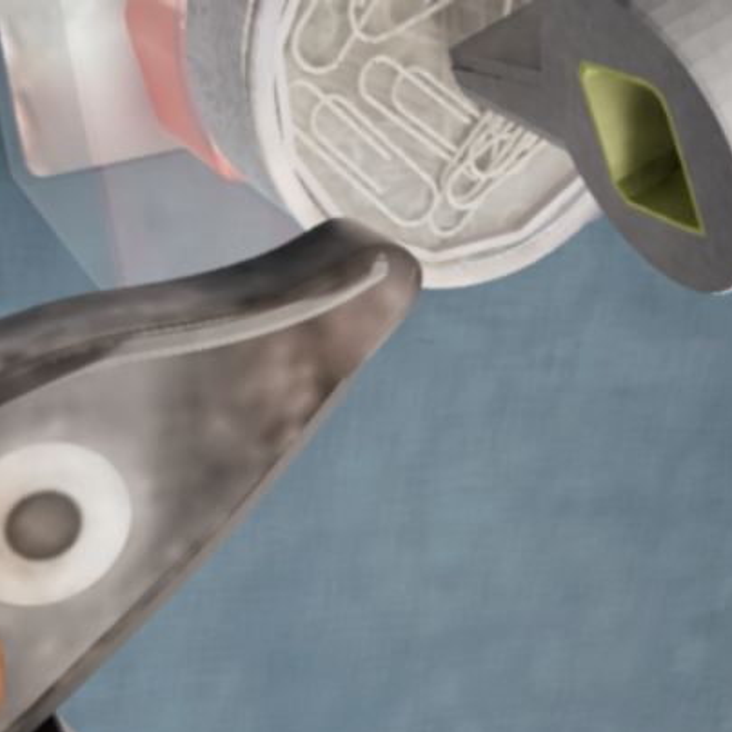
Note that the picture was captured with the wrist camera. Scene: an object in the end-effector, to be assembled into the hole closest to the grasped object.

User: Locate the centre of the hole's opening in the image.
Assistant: (638, 147)
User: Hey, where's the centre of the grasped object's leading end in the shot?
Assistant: (395, 245)
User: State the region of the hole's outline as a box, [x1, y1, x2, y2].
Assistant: [578, 64, 701, 232]
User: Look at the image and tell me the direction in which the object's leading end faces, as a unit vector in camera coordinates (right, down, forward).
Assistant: [0.80, -0.59, 0.10]
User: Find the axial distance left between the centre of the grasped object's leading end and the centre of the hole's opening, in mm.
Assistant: 28.7
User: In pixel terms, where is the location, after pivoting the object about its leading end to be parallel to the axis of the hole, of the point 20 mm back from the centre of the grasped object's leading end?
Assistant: (222, 348)
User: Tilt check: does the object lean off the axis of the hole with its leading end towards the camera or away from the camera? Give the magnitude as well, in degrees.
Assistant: 0 degrees
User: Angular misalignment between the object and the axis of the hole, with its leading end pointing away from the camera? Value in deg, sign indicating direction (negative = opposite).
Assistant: 0
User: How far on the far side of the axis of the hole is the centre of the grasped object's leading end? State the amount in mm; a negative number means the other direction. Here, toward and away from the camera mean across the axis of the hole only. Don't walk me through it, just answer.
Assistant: -4.0
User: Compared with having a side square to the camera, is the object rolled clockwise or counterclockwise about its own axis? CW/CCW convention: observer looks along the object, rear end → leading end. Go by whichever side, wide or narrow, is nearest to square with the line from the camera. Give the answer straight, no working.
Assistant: clockwise
